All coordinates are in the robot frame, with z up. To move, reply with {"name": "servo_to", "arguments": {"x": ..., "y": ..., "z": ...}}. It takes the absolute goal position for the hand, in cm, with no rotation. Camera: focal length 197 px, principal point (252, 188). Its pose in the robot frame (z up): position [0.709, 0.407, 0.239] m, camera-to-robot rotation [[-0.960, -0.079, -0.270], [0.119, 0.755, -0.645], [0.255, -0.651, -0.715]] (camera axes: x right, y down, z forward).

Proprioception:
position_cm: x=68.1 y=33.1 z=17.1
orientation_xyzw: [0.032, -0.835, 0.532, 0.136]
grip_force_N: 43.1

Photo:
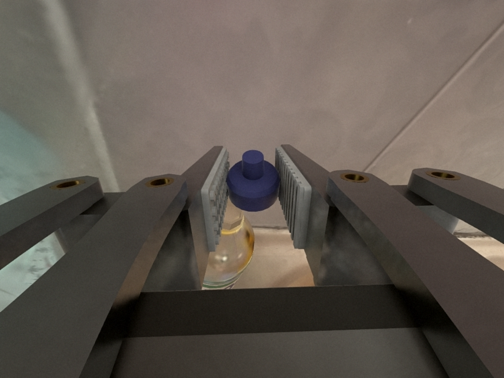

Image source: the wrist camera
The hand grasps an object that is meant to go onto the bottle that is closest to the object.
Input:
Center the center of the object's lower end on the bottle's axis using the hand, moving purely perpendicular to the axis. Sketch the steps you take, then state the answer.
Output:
Now at x=68.1 y=33.1 z=17.1
Move by x=0.8 y=-0.5 z=0.0
x: 68.1 + 0.8 = 68.9
y: 33.1 - 0.5 = 32.6
z: 17.1 + 0.0 = 17.1
Answer: {"name": "servo_to", "arguments": {"x": 68.9, "y": 32.6, "z": 17.1}}
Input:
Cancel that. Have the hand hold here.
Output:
{"name": "servo_to", "arguments": {"x": 68.1, "y": 33.1, "z": 17.1}}
